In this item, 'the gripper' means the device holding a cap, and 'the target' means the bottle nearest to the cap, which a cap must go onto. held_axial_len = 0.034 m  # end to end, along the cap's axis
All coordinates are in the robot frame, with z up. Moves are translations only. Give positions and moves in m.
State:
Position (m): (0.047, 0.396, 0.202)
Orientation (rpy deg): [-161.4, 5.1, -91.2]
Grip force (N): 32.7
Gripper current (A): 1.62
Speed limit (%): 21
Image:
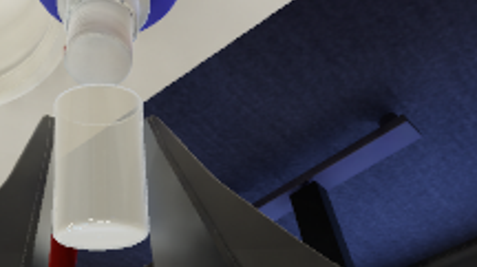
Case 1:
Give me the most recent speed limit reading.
21%
